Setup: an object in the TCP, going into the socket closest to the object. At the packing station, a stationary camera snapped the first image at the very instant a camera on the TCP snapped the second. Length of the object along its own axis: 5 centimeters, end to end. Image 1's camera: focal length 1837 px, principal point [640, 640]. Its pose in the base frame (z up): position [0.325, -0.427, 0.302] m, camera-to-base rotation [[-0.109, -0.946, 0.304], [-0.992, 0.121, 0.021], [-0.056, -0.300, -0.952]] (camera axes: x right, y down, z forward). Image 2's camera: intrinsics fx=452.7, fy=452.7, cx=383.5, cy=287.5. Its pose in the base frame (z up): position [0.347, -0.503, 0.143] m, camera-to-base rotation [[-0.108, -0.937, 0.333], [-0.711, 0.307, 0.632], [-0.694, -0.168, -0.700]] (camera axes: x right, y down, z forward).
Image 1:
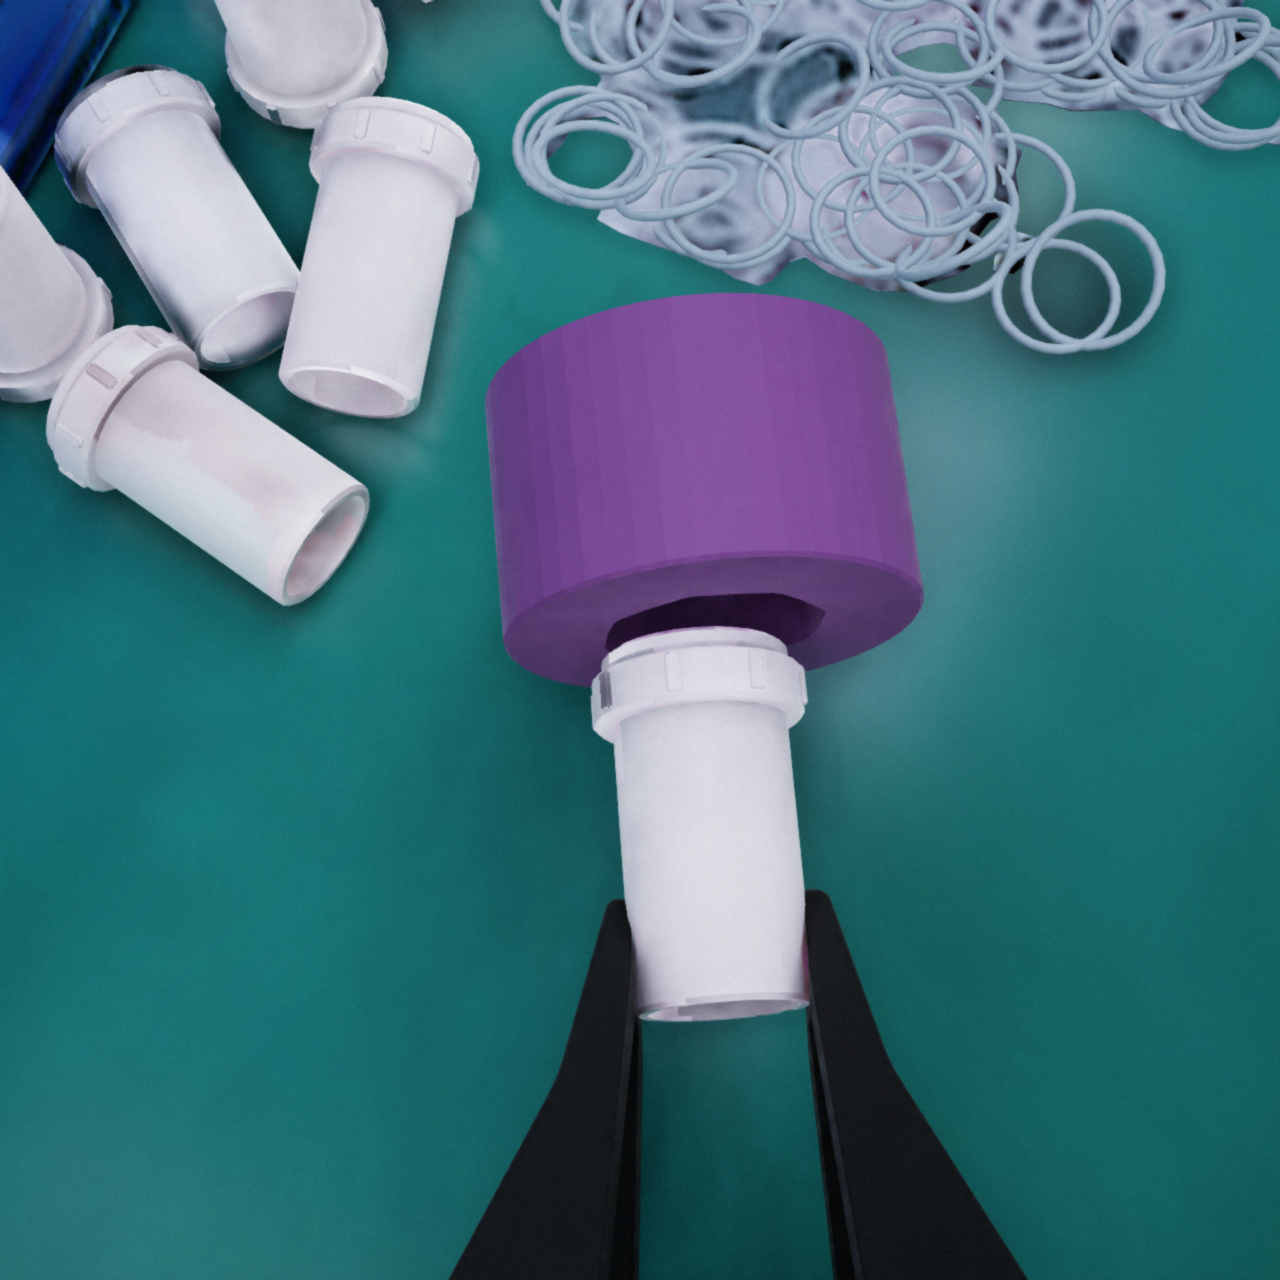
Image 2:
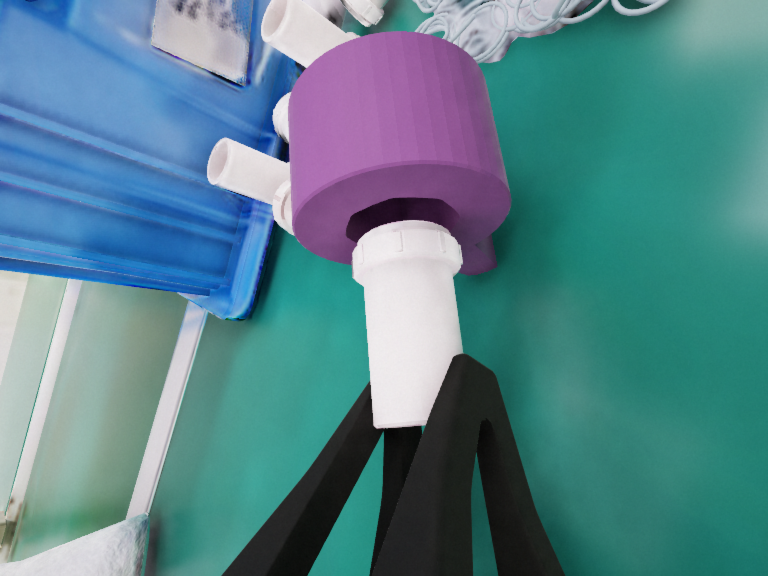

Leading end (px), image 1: [693, 654]
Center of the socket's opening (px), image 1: [714, 630]
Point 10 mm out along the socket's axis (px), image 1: [721, 698]
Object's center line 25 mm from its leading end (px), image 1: [708, 825]
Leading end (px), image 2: [403, 240]
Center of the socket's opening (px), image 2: [401, 226]
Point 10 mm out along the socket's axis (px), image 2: [406, 259]
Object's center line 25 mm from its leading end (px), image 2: [412, 325]
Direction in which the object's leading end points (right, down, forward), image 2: [-0.08, -0.95, 0.31]
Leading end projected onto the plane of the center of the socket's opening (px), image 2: [403, 234]
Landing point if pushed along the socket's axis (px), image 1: [692, 641]

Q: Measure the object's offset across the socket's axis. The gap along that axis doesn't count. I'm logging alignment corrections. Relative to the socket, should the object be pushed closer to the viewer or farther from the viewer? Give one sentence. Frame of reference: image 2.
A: It should be pushed closer to the viewer.

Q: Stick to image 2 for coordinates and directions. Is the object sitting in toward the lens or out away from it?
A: out

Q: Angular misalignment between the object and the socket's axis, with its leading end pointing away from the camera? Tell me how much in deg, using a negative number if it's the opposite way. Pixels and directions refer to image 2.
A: -1

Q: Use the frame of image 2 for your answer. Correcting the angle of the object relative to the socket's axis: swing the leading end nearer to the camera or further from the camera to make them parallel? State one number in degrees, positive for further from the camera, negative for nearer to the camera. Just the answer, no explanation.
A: 1

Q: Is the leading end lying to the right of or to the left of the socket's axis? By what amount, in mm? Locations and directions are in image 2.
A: 0 mm

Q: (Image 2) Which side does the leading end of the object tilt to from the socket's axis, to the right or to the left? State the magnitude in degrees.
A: 1° right

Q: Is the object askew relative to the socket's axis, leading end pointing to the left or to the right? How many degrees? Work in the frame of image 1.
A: 1° right
